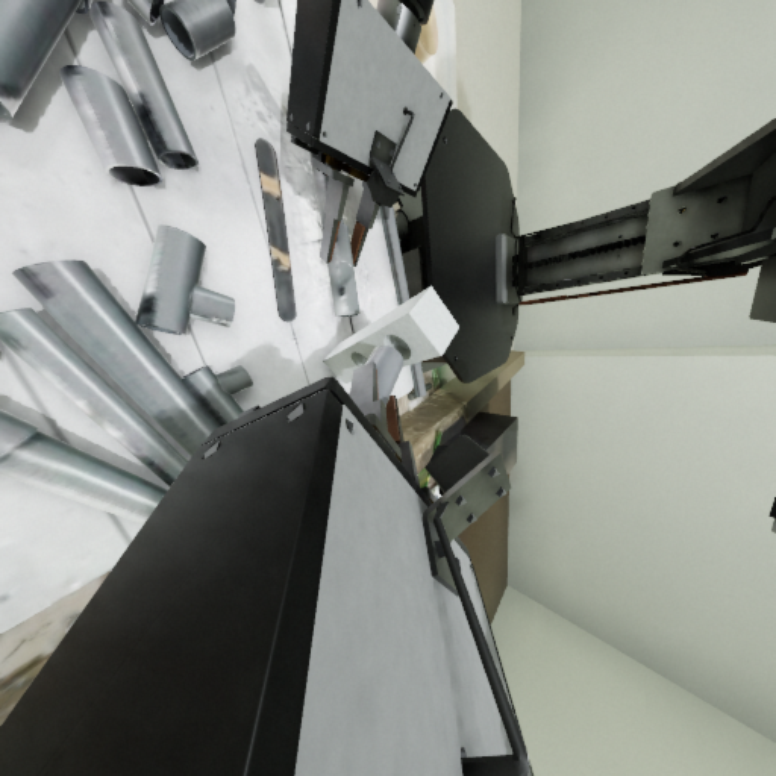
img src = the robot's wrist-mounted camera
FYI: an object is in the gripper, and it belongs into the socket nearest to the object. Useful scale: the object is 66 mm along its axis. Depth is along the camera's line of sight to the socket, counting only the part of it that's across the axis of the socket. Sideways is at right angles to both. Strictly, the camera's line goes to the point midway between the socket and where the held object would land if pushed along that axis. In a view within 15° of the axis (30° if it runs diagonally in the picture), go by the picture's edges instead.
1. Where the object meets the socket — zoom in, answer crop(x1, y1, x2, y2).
crop(290, 290, 450, 450)
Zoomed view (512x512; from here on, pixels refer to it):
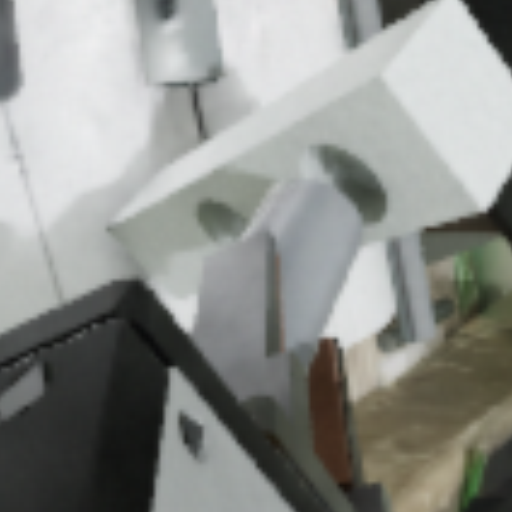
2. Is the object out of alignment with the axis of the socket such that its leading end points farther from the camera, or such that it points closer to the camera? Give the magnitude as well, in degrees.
12.9° farther
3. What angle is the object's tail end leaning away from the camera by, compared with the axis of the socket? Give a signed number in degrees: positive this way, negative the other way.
-12.9
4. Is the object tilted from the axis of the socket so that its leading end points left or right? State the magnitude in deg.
8.3° left
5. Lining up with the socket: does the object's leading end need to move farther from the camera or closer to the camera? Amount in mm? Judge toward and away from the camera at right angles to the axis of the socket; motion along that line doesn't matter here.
Can't tell exactly from this view: somewhere between 2.0 mm farther and 12.0 mm farther. I'd look again from closer, or from another side.
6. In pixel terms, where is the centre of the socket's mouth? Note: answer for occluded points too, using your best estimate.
[343, 186]
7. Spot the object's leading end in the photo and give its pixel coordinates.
[314, 220]
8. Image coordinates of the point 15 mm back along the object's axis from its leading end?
[296, 258]
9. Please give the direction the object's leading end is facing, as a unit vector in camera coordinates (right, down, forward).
[0.30, -0.71, 0.64]
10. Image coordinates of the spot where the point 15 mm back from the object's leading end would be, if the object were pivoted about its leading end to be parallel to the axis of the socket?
[284, 259]
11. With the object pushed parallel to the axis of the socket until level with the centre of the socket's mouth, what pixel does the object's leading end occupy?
[347, 177]
